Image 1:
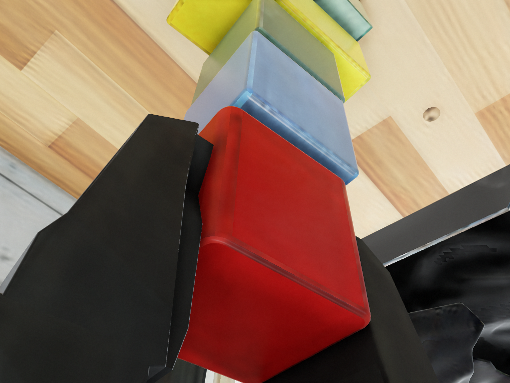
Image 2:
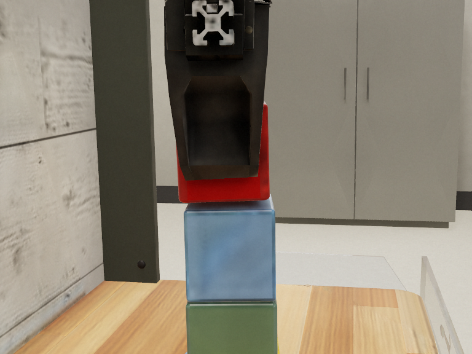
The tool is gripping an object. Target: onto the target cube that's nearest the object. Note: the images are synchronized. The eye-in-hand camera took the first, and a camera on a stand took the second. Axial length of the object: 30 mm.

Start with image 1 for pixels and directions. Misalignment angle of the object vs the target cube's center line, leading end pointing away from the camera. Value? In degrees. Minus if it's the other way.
-2
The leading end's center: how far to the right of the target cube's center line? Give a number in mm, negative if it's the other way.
-2.5
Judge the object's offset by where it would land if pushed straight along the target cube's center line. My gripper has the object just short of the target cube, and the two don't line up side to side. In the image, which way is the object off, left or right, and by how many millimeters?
Left, 2.5 mm
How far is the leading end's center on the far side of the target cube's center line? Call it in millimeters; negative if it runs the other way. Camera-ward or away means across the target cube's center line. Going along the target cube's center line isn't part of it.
0.3
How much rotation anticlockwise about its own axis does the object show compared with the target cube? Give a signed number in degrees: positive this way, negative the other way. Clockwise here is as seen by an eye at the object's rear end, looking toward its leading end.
1
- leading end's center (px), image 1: (245, 190)
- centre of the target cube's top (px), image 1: (259, 181)
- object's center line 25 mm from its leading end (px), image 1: (238, 297)
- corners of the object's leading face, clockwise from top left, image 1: (228, 97), (351, 183), (257, 257), (143, 195)
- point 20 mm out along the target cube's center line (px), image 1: (255, 256)
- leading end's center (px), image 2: (225, 192)
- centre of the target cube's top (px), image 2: (230, 201)
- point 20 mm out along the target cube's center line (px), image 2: (229, 141)
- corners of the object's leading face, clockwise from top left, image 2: (186, 184), (266, 182), (270, 200), (177, 203)
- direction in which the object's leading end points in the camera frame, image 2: [0.03, 0.98, 0.19]
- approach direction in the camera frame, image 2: [0.02, 0.99, 0.16]
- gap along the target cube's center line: 2.7 mm
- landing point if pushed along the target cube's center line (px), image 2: (225, 200)
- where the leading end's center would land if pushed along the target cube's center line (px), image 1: (246, 181)
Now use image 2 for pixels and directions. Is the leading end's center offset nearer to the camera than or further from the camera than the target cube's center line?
further
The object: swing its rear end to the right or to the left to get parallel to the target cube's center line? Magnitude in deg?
right, 1°
